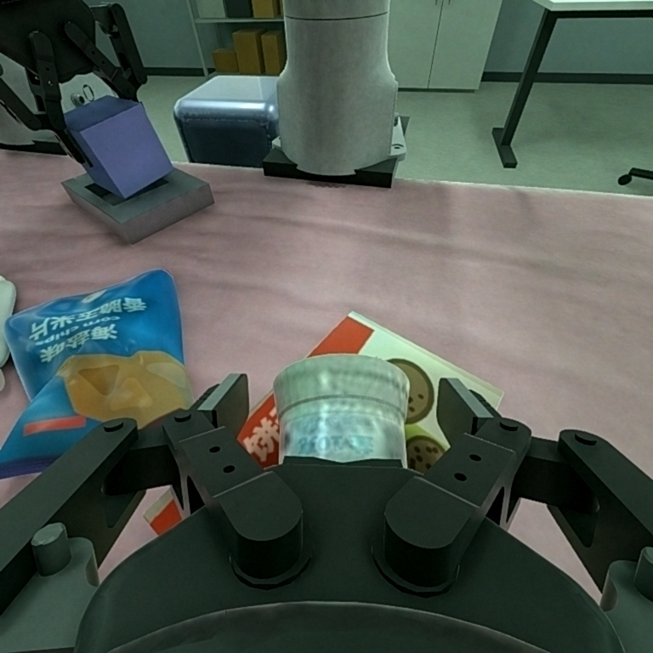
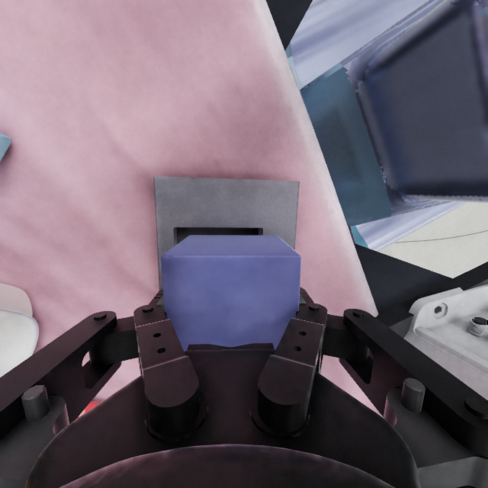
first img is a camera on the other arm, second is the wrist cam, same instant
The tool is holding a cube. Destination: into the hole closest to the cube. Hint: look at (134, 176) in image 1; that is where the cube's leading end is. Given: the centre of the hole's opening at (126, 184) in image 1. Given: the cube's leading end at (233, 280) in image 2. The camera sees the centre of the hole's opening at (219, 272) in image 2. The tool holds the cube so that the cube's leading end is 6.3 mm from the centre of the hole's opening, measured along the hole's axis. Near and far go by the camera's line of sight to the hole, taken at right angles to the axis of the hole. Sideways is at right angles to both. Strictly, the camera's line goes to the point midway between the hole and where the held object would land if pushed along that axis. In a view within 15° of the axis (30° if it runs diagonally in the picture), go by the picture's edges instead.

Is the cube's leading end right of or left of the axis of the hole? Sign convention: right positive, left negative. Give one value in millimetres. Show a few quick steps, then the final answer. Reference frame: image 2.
Leading end at (233, 280), hole at (219, 272)
Gap along the axis ≈ 6.3 mm
Pushed straight in, it lands at (232, 277)
Its miss has a component of 12.4 px right
Scale that way ≈ 1.26 px/mm
Offset = 12.4 / 1.26 = 9.8 mm
=> 9.8

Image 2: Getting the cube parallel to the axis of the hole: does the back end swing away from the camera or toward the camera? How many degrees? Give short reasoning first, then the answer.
Leading end at (233, 280)
50 mm back along its center line: (232, 309)
If it were straight, that would be at (242, 311)
The difference has a component of 4.4 px toward the camera
At about 1.59 px/mm, that's 4.4 / 1.59 = 2.8 mm
Its back end leans asin(2.8 / 50) = 3° that way, so its leading end points away from the camera
=> Away, 3°

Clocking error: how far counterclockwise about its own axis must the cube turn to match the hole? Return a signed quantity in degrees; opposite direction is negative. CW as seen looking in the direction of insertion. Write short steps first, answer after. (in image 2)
Across its leading end, its midline runs from (190, 280) to (276, 280)
Matched to the hole, that would run from (190, 279) to (276, 281)
So it's rolled about 1° counterclockwise
=> -1

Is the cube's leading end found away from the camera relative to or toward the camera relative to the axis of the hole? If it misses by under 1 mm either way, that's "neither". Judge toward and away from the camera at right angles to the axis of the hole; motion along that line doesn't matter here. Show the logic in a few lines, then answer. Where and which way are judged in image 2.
Image 2: leading end at (233, 280), hole at (219, 272)
Image 1: leading end at (134, 176), hole at (126, 184)
Let g be the gap along the axis, d the offset away from image 2's camera, and s the offset to the right in image 2
s ≈ 9.9 mm
In image 2 it looks 7.3 mm out along the axis: 0.33 g + 0.94 d - 0.07 s = 7.3
In image 1 it looks 5.6 mm out along the axis: 0.93 g - 0.32 d + 0.18 s = 5.6
Solving: g = 6.3 mm, d = 6.3 mm
=> Away

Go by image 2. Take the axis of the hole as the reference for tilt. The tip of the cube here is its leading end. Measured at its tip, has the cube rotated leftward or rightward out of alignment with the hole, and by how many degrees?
Rightward, 6°
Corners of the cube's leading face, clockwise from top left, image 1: (94, 183), (143, 156), (175, 169), (124, 199)
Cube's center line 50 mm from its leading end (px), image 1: (106, 130)
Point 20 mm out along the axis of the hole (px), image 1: (117, 166)
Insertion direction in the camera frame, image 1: [0.03, 0.65, 0.76]
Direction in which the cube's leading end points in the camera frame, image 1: [0.13, 0.59, 0.79]
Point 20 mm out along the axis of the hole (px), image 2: (220, 282)
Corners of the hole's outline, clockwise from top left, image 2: (173, 227), (263, 227), (259, 312), (176, 316)
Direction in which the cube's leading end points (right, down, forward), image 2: [-0.03, -0.18, 0.98]
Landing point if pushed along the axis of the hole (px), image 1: (137, 182)
